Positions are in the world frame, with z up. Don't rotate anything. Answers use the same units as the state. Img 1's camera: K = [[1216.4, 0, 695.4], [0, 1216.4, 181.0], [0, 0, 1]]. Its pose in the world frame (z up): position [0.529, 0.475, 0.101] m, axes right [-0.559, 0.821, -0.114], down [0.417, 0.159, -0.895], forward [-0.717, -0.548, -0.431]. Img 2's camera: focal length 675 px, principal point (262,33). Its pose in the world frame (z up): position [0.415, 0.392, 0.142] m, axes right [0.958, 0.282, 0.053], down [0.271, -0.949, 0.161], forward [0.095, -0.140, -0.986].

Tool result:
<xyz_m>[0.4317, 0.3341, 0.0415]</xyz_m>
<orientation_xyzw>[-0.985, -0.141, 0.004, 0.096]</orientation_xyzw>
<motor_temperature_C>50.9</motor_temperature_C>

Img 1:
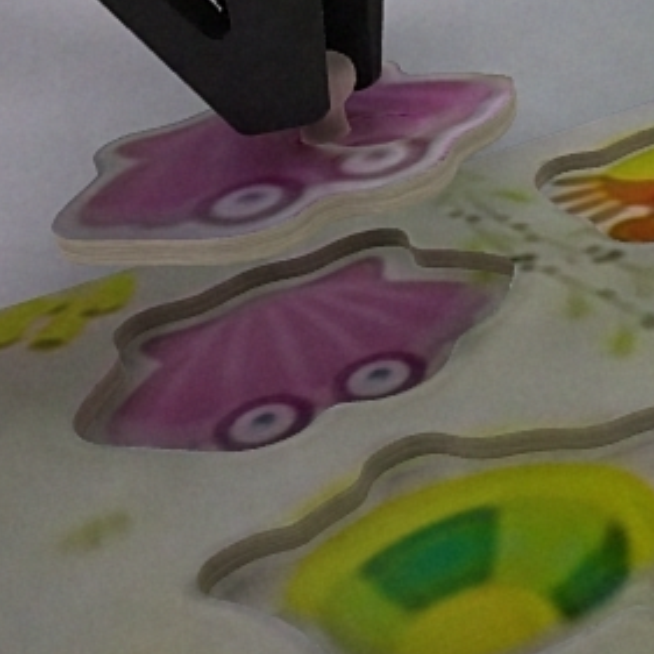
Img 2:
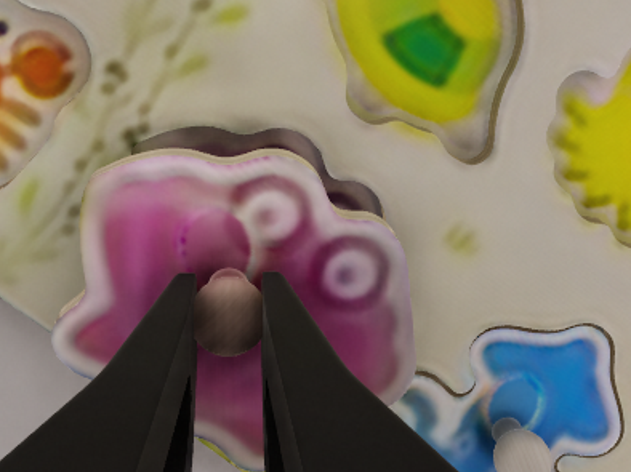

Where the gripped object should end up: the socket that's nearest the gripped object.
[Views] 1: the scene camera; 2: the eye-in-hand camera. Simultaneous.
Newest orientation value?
[-0.985, -0.141, 0.004, 0.096]
